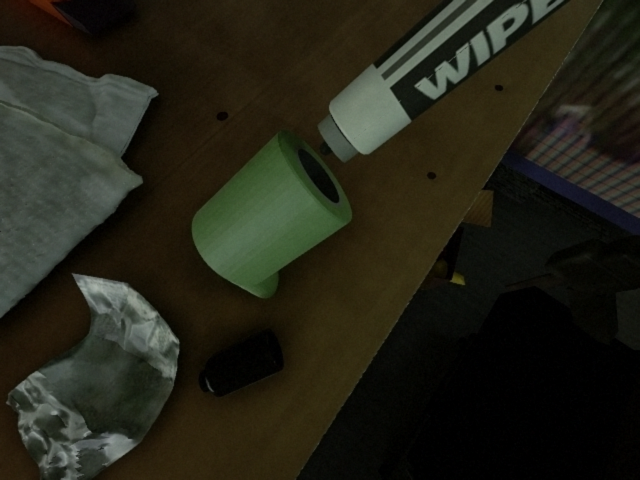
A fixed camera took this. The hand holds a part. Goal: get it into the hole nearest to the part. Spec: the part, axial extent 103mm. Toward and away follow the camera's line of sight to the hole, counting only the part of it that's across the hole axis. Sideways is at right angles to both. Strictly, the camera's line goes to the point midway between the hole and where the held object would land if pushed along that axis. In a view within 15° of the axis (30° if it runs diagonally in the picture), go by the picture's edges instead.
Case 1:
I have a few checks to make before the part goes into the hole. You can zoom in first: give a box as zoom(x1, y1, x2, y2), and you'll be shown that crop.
zoom(210, 0, 530, 320)
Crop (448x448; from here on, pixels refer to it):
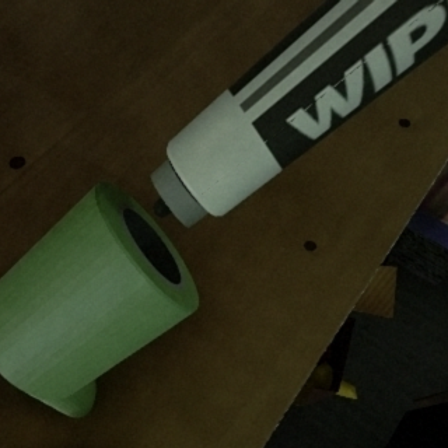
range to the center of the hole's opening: 8.1 cm
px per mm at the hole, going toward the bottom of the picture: 4.6
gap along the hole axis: 4.7 mm
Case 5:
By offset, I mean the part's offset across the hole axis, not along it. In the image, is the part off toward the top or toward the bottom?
Top
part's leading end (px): [154, 214]
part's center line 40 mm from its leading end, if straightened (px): [338, 57]
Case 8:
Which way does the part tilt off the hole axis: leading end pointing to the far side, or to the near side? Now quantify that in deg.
far side, 0.7°
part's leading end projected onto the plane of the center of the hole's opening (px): [138, 228]
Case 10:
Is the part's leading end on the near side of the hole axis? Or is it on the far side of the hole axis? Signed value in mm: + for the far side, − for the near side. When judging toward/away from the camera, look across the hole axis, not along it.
-1.3
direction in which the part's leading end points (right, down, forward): [-0.76, 0.50, 0.40]
